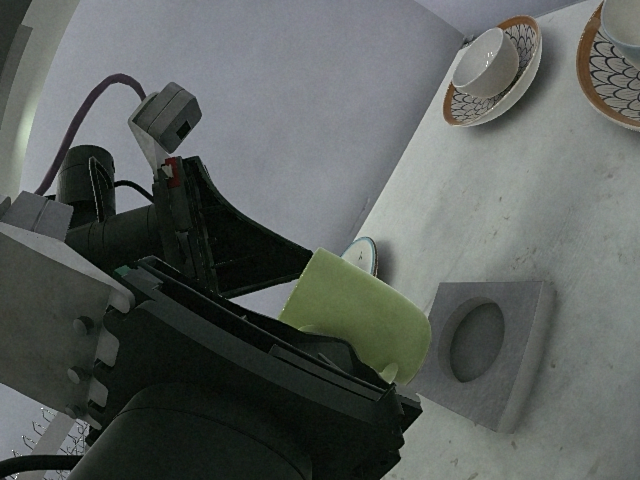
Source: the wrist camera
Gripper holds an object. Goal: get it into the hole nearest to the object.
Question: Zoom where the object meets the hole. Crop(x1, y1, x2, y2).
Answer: crop(240, 100, 620, 480)
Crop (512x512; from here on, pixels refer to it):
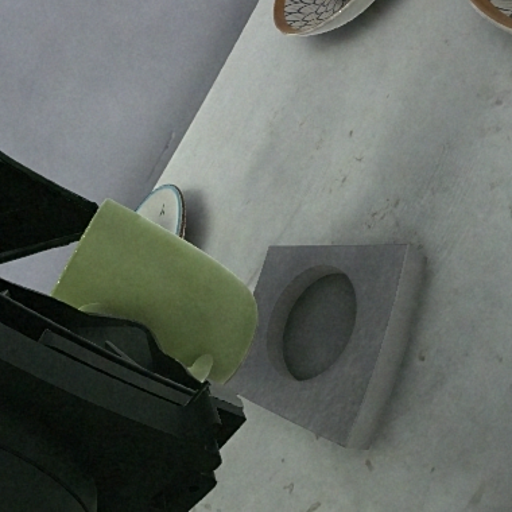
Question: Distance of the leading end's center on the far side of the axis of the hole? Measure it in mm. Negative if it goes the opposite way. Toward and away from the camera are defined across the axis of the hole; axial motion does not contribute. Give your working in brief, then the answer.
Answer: Leading end at [230, 346], hole at [308, 321]
Gap along the axis ≈ 42.1 mm
Pushed straight in, it lands at [280, 362]
Its miss has a component of 10.1 px further from the camera
Scale that way ≈ 1.09 px/mm
Offset = 10.1 / 1.09 = 9.3 mm
Answer: 9.3
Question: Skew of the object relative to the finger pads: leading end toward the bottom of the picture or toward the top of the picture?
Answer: Up
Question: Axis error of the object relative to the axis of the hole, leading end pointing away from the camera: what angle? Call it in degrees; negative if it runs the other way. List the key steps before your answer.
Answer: If it were straight, the object would be seen about 54° from end-on
It's seen about 68° from end-on
Its rear end leans 68 - 54 = 14° further from the camera, so its leading end points nearer to the camera
Answer: -14
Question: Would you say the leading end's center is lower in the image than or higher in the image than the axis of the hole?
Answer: Lower
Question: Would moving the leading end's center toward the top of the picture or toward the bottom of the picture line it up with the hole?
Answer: Up
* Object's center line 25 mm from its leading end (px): [193, 328]
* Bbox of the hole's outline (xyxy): [266, 264, 356, 381]
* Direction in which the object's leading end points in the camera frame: [0.88, 0.48, -0.05]
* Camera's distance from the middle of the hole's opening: 26.8 cm
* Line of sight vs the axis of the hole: 45°
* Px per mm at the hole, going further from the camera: 1.1
